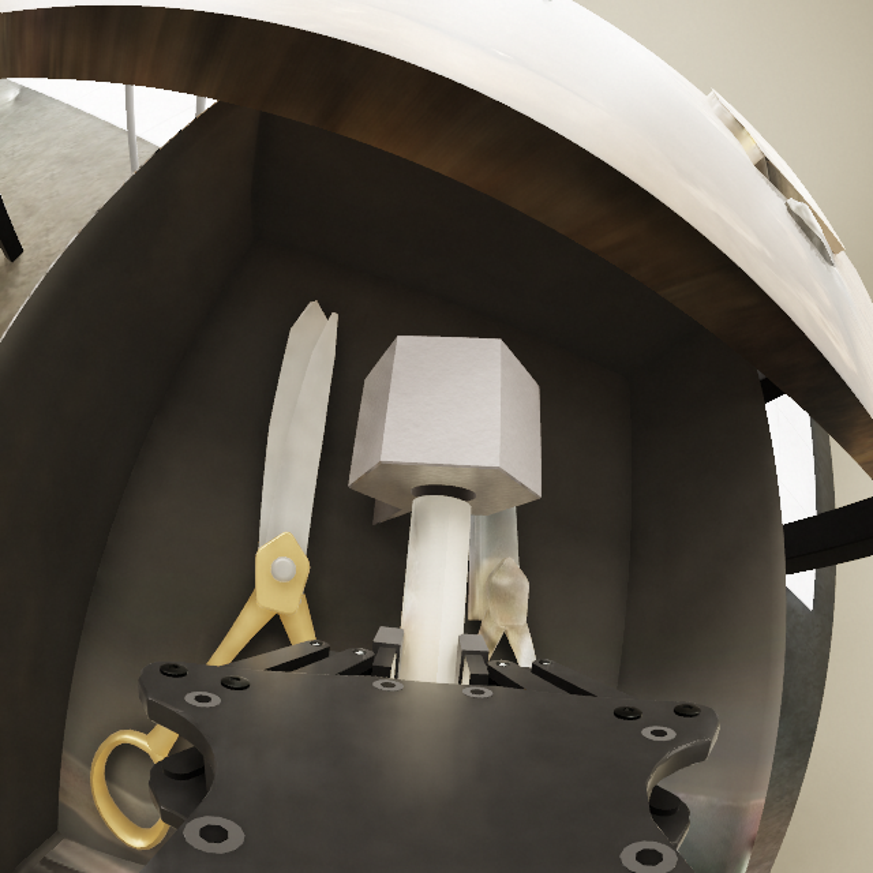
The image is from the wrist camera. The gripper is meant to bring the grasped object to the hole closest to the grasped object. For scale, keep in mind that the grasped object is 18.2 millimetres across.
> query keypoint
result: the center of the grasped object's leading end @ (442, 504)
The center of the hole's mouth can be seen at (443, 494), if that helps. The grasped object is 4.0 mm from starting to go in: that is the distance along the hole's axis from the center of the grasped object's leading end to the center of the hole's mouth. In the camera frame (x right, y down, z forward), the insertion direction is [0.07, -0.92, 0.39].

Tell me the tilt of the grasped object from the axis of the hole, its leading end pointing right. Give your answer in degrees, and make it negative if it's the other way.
0

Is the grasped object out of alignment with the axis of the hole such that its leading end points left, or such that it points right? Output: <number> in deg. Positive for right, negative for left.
0

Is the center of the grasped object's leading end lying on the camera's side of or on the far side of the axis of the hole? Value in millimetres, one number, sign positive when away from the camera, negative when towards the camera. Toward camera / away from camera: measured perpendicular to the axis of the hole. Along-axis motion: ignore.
-2

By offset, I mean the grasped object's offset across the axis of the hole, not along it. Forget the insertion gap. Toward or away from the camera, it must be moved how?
Away from the camera
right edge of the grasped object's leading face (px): (471, 506)
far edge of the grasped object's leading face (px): (441, 512)
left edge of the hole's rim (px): (410, 491)
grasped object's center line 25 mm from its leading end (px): (435, 583)
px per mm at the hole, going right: 3.1
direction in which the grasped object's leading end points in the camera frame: [0.08, -0.90, 0.44]
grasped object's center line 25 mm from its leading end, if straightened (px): (436, 584)
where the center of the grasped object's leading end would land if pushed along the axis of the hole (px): (442, 492)
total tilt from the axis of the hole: 3°
